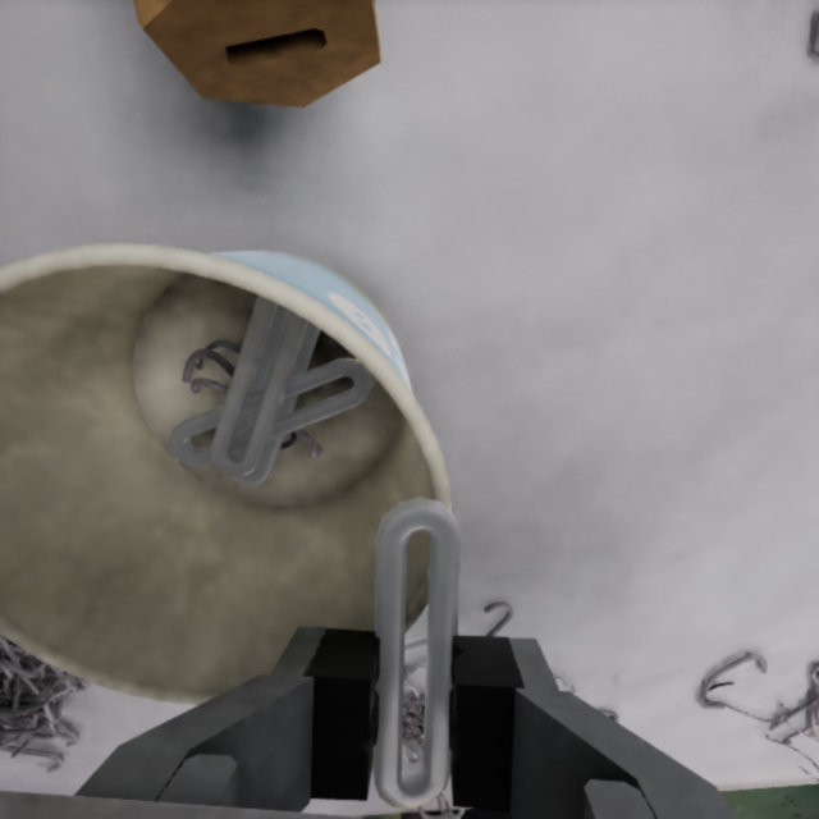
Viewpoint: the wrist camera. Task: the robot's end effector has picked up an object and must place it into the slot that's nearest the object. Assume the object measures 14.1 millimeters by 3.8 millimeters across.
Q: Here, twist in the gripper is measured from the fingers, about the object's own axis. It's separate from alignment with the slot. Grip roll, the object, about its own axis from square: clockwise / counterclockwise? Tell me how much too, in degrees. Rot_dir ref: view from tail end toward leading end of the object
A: 11° clockwise
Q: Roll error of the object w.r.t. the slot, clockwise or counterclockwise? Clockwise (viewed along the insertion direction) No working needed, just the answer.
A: clockwise
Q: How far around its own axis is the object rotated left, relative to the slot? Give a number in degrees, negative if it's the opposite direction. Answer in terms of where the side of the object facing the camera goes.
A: -9
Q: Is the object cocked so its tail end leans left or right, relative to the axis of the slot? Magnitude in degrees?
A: 11° left
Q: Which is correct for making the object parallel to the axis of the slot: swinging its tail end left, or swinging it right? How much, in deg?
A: 11° right
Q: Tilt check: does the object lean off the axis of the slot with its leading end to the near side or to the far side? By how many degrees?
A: 5° to the near side
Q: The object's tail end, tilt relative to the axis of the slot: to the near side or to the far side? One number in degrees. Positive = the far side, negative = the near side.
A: 5
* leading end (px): (420, 499)
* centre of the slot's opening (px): (275, 47)
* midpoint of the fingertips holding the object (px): (416, 667)
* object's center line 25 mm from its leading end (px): (416, 636)
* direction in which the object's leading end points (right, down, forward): [0.02, -0.98, -0.19]
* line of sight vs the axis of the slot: 59°
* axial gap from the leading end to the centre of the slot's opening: 70.0 mm
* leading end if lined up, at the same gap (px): (365, 509)
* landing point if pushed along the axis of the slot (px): (337, 36)
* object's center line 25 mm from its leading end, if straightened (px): (445, 640)
